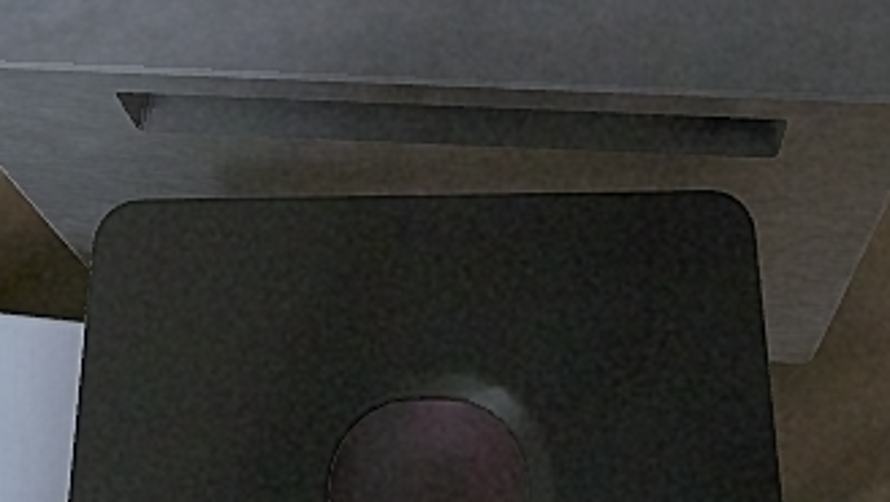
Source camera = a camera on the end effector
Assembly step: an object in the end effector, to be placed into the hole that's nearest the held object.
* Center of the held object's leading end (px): (427, 206)
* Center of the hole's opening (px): (451, 125)
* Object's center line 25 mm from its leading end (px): (428, 491)
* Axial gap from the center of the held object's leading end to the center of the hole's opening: 7 mm
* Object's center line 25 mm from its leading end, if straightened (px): (404, 490)
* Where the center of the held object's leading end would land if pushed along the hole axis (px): (433, 136)
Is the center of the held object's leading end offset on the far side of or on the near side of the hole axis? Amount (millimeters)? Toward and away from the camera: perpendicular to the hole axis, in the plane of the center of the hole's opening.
Far side, 3 mm
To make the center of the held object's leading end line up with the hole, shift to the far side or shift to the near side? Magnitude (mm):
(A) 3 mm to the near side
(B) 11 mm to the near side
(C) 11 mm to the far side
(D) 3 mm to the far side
A
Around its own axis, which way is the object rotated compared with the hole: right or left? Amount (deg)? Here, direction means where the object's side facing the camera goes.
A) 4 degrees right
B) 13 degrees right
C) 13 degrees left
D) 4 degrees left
A
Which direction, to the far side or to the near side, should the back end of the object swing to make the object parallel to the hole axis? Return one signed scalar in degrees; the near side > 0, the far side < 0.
1
